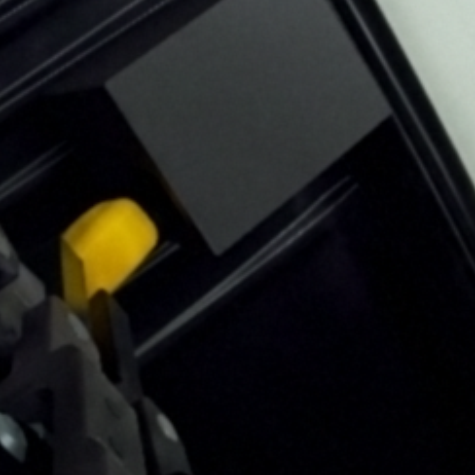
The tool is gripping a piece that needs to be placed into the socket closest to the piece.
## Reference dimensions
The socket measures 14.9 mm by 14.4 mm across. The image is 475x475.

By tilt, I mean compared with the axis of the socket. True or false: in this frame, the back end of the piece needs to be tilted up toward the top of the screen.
True
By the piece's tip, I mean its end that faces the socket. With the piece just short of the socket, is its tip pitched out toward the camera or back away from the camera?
Back away from the camera
